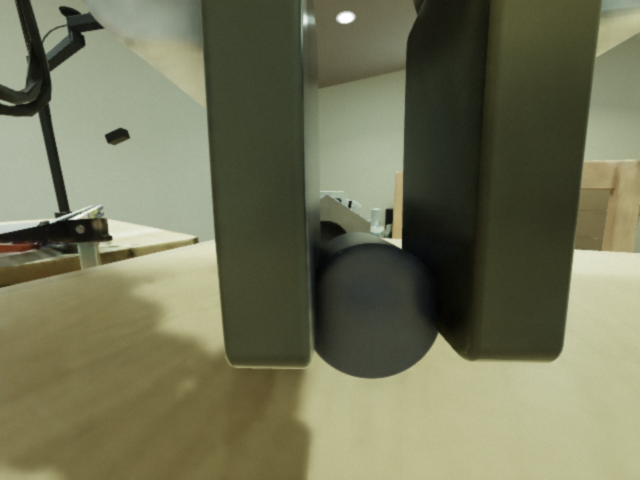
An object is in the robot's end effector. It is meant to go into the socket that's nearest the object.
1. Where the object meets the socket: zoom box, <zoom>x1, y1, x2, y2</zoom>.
<zoom>220, 110, 450, 340</zoom>
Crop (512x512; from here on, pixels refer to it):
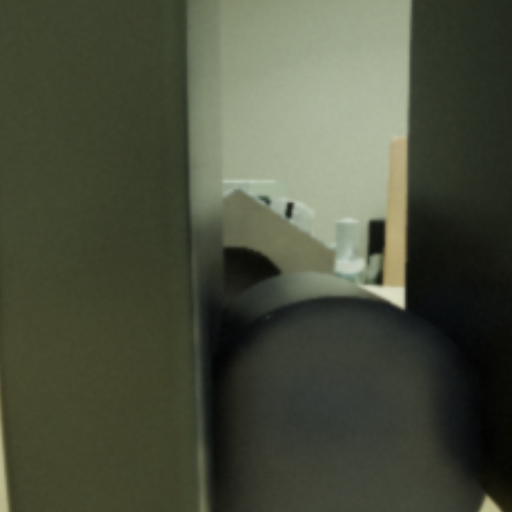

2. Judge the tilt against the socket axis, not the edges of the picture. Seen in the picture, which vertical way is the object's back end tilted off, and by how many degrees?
Up, 5°

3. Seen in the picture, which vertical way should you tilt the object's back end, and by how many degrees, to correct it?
Down, 5°

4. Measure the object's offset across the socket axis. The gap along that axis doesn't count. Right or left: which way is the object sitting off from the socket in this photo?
right

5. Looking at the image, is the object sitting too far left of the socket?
No

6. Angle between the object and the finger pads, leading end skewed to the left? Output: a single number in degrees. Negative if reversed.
1

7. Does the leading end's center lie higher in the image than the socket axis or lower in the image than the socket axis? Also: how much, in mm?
Higher, 3.5 mm

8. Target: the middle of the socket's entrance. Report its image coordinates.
(233, 302)

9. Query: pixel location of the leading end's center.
(304, 377)

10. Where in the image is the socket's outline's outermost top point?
(233, 246)

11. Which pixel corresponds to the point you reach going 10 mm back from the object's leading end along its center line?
(324, 423)

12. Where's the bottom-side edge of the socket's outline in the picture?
(233, 357)

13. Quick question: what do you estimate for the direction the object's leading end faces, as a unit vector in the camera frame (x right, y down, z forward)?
[0.03, -0.10, 0.99]

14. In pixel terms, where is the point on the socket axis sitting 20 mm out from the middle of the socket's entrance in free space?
(233, 340)

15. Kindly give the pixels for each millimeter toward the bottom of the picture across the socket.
6.6

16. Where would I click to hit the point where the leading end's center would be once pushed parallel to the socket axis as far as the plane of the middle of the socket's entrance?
(268, 279)

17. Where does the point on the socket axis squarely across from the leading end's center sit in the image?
(234, 421)

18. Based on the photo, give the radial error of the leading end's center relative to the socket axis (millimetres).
6.2 mm

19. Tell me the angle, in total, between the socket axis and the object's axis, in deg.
5°
